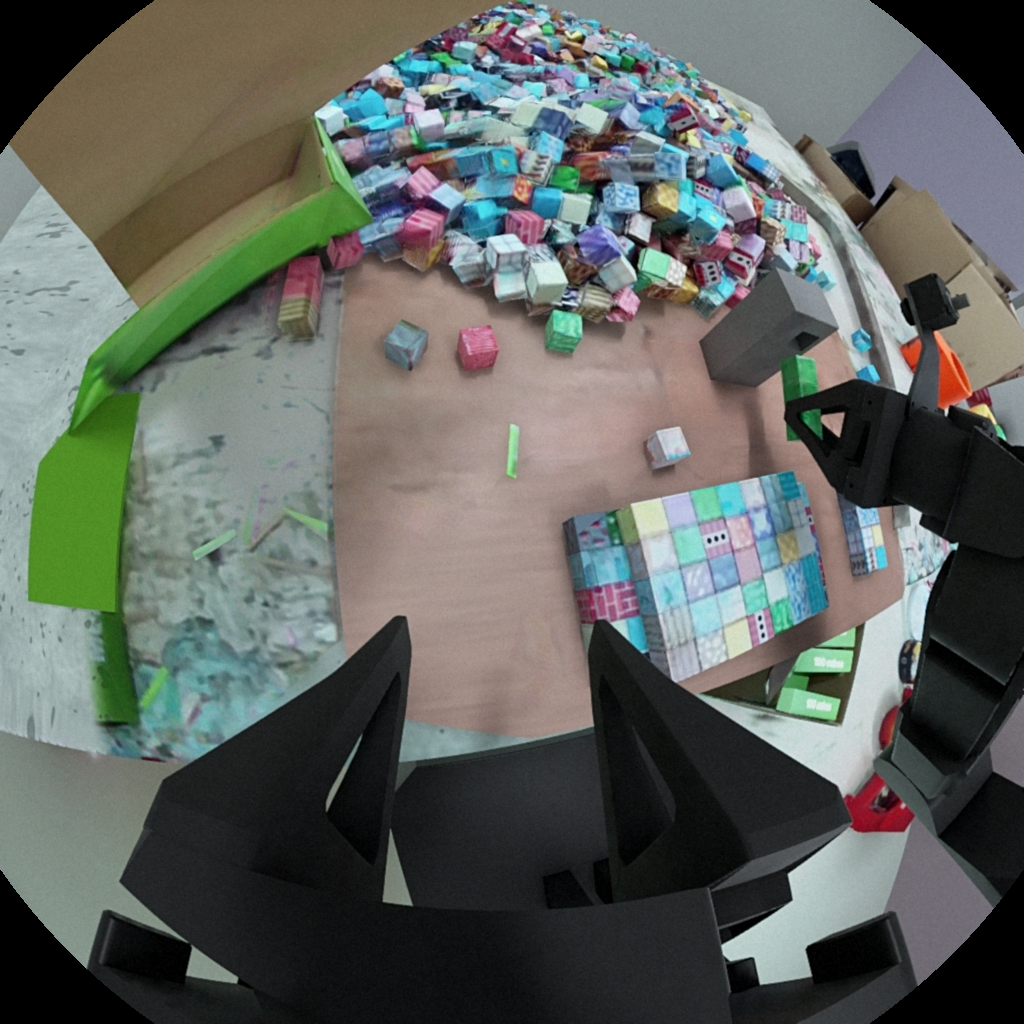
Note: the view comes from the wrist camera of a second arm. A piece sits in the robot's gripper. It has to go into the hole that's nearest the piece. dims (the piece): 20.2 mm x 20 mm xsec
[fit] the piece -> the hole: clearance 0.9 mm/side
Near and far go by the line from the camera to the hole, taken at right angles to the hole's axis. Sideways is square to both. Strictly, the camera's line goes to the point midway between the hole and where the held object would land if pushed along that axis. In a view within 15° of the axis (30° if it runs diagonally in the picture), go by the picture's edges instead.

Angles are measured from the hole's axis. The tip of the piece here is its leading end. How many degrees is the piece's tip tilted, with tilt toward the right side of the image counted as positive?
13°

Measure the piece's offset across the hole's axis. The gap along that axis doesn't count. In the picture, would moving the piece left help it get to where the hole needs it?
No

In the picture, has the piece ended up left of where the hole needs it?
Yes

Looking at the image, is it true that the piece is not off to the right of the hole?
Yes

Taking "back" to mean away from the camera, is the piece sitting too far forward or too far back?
too far back

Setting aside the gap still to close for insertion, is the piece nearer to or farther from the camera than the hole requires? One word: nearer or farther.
farther

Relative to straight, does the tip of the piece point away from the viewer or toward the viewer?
toward

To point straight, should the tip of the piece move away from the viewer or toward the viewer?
away
